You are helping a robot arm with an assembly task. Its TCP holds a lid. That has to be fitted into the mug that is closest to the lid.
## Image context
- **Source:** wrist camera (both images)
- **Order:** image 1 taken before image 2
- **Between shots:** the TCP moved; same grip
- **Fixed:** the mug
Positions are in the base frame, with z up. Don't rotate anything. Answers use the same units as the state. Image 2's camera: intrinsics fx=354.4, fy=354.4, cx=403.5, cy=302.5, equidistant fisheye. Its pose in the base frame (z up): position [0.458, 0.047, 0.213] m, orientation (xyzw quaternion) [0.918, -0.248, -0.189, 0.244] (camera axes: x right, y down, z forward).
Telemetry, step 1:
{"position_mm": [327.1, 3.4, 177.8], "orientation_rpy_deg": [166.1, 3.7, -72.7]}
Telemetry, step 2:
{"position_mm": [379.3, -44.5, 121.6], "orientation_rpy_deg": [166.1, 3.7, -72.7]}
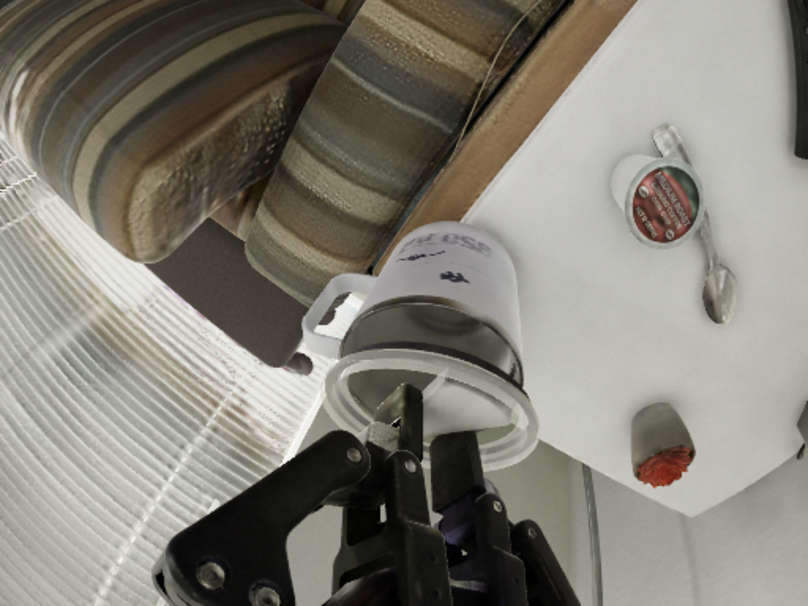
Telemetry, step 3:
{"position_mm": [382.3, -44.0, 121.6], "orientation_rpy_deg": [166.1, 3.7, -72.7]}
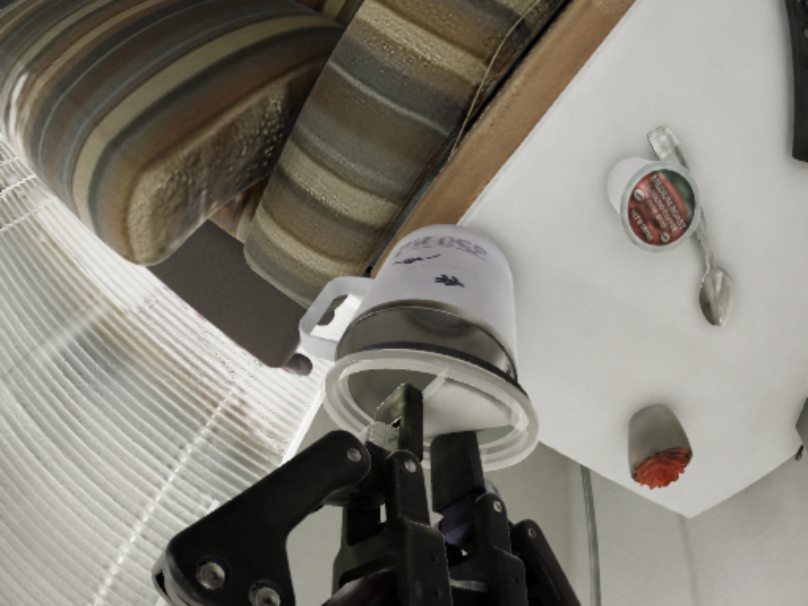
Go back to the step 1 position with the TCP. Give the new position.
[327.1, 3.4, 177.8]
